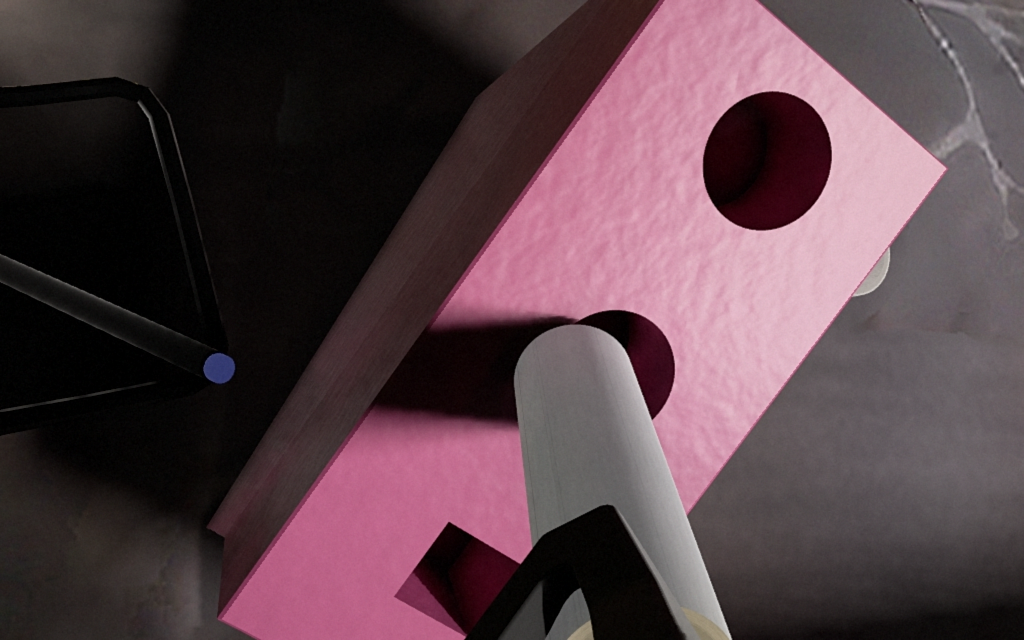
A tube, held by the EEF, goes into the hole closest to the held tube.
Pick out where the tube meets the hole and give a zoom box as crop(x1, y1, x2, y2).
crop(380, 220, 750, 590)
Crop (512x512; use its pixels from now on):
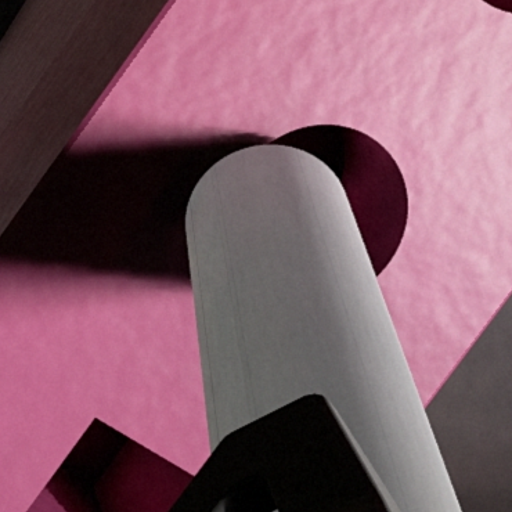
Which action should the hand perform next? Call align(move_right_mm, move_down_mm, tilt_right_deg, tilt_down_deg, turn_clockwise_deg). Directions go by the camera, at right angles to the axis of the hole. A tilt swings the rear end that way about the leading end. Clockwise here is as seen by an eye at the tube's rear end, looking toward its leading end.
align(10.7, 1.0, 9, -7, 0)
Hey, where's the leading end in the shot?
x=267, y=221
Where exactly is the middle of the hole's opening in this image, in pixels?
x=319, y=215
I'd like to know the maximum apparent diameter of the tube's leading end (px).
164 px
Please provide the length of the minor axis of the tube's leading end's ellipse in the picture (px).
148 px
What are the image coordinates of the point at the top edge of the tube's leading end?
x=269, y=144
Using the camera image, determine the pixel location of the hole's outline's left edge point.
x=227, y=221
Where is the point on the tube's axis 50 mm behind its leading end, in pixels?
x=300, y=363
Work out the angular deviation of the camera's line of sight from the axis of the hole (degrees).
25°
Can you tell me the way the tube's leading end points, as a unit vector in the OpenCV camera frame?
[-0.04, -0.36, 0.93]
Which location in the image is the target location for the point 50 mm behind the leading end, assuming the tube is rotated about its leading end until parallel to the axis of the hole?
x=357, y=324
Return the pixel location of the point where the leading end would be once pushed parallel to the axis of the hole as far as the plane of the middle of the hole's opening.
x=261, y=214
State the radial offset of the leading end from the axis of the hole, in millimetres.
11 mm
